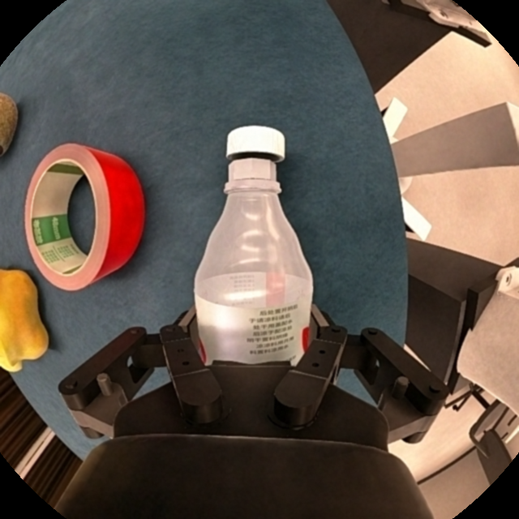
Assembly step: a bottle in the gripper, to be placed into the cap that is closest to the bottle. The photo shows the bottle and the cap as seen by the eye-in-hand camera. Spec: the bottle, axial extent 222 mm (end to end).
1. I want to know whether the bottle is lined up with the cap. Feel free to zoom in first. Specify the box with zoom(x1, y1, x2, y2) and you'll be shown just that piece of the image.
zoom(150, 100, 360, 310)
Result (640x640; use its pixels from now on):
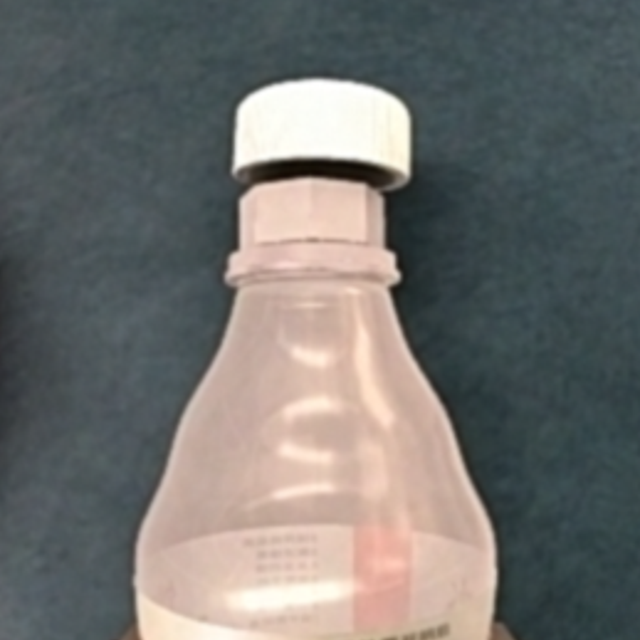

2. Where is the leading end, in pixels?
x=311, y=197

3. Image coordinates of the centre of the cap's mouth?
x=321, y=177

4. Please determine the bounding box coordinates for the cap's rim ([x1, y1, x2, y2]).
[244, 159, 397, 192]

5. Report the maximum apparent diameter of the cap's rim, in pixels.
154 px

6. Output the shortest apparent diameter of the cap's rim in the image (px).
33 px

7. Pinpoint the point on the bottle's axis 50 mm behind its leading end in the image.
x=313, y=464

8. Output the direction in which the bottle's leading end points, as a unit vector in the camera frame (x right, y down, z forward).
[-0.01, -0.99, -0.17]

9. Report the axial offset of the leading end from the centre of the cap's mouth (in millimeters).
3.3 mm

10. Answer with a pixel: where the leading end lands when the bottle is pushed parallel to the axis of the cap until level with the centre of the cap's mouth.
x=312, y=180

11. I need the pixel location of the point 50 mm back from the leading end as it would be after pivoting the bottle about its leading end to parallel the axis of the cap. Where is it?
x=304, y=461

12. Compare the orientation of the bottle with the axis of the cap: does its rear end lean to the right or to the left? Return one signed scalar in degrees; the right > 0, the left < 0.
2

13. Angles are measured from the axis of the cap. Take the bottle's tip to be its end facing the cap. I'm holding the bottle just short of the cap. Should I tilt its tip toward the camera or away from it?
Toward the camera.

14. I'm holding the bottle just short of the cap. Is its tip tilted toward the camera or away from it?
Away from the camera.

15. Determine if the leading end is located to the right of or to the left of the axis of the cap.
Left

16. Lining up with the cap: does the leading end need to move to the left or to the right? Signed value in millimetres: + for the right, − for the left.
1.6

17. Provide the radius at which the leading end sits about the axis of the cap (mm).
3.1 mm
